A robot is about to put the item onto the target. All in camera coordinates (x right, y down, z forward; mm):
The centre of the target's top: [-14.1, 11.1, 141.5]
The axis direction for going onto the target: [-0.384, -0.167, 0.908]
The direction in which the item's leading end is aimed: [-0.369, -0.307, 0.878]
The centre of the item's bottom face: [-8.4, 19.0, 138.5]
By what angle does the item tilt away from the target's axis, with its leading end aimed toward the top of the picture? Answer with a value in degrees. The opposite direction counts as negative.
8.2

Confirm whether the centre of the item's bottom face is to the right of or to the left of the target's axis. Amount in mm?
right, 3.5 mm

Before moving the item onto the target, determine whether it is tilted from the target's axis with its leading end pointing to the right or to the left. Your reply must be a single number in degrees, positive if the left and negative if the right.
-0.7

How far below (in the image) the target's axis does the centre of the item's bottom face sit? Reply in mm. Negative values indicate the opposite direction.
7.3
